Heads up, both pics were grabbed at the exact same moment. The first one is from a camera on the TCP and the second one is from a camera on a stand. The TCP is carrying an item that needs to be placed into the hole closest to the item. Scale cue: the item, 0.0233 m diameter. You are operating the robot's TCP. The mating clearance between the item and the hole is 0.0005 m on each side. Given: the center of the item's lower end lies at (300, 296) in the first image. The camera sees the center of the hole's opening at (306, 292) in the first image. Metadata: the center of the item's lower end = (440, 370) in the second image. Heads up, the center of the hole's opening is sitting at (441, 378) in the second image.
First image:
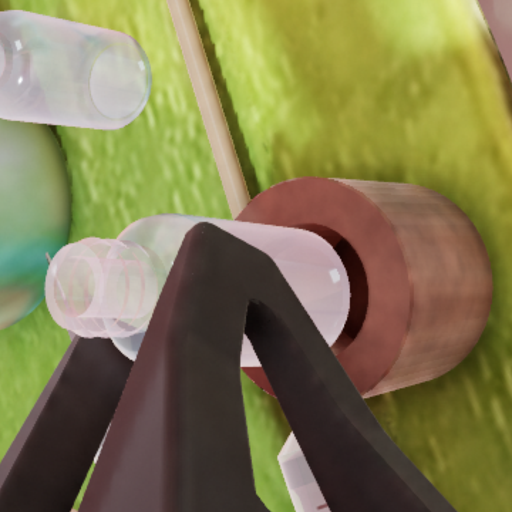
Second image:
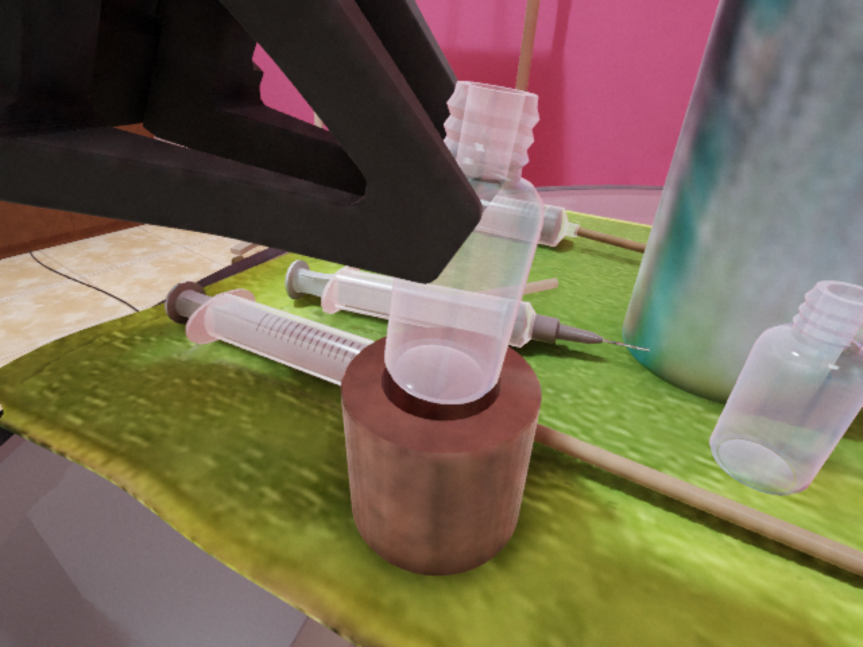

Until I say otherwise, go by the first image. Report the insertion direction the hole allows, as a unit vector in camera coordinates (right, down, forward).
[0.54, 0.00, 0.84]
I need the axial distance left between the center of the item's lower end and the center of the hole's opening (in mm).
1.6
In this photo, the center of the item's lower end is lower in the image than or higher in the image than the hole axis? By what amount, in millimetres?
0.6 mm lower
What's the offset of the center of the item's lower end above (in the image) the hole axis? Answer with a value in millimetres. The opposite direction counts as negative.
-0.6
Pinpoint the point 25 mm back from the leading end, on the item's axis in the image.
(204, 292)
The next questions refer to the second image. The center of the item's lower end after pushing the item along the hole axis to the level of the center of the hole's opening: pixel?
(440, 376)
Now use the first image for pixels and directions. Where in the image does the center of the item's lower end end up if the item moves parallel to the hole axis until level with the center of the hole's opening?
(305, 296)
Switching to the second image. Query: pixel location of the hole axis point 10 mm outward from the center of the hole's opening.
(443, 337)
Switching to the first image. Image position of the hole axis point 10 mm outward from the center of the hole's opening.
(275, 295)
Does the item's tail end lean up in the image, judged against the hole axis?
yes
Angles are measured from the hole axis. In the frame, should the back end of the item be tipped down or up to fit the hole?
down
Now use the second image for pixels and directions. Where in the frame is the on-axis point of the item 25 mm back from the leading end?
(463, 257)
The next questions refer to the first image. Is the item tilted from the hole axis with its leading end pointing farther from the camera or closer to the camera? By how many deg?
4.8 deg closer
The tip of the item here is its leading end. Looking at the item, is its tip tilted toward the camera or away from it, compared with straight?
toward
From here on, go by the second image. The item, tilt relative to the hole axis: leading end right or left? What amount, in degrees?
7.0 deg left
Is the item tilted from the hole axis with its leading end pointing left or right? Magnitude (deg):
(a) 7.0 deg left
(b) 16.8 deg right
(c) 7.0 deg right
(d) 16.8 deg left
a
